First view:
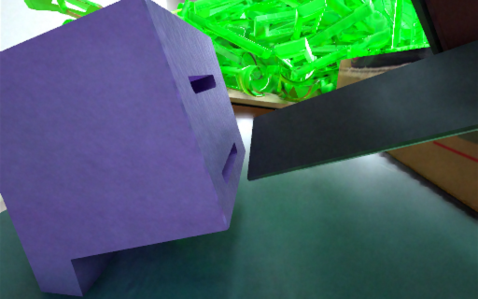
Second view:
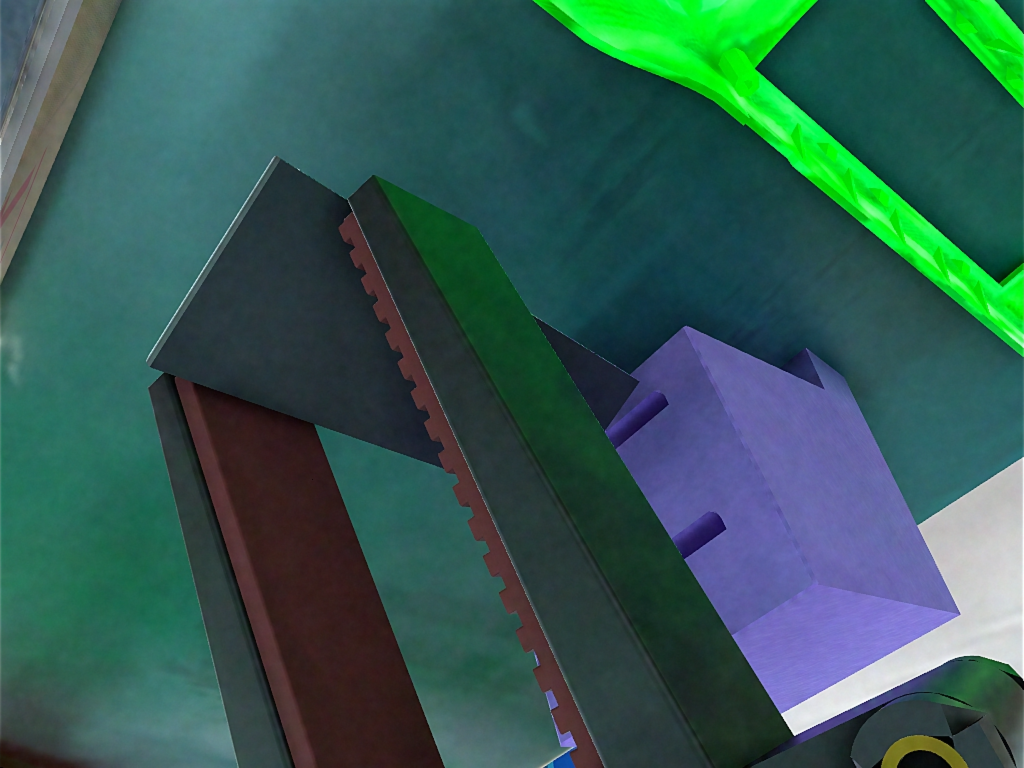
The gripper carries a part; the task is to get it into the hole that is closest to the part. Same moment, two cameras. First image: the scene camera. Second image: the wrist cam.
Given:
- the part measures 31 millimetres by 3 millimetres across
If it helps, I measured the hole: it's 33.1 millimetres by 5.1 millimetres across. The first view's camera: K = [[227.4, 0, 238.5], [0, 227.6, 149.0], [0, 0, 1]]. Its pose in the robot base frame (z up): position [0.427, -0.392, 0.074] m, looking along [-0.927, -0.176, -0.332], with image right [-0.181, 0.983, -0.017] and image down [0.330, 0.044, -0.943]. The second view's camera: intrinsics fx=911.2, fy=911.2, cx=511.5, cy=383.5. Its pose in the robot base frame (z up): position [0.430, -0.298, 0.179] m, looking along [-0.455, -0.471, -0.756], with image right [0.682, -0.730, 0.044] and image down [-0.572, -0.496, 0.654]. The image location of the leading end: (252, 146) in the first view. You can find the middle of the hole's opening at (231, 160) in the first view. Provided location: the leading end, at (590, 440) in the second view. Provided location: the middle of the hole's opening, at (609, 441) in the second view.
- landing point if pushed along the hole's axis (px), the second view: (621, 450)
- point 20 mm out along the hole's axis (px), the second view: (542, 420)
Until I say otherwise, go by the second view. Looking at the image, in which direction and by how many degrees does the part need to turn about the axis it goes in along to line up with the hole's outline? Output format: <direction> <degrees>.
clockwise 23.5
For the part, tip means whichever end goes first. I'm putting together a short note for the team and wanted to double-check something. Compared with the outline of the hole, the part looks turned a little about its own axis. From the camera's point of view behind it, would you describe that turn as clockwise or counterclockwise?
Counterclockwise
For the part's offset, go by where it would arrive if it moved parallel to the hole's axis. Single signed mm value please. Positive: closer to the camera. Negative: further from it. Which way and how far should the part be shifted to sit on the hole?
-4.1
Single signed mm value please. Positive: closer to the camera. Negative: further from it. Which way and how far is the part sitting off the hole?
4.1
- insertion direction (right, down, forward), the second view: [0.74, 0.25, 0.62]
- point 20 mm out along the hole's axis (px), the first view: (283, 147)
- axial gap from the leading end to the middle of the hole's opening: 9.5 mm
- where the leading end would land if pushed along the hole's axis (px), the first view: (227, 153)
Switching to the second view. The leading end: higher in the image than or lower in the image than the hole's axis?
lower
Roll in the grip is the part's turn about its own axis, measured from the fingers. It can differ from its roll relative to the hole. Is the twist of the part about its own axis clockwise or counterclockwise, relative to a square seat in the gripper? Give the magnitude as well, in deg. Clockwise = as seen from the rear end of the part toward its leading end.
counterclockwise, 23.5 degrees
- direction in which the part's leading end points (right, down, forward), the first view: [-0.88, 0.26, 0.39]
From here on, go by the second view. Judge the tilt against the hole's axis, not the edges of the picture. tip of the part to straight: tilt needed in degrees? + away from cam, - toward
-11.7°
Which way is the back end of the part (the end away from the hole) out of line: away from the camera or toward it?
Toward it
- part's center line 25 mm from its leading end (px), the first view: (323, 125)
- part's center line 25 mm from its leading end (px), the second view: (520, 407)
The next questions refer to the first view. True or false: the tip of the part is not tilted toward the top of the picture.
True
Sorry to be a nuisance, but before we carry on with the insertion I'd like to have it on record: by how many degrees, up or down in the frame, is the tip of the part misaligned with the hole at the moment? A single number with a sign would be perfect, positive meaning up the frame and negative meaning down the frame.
-1.7°
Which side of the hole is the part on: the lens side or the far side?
the lens side
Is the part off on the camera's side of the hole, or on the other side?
the camera's side
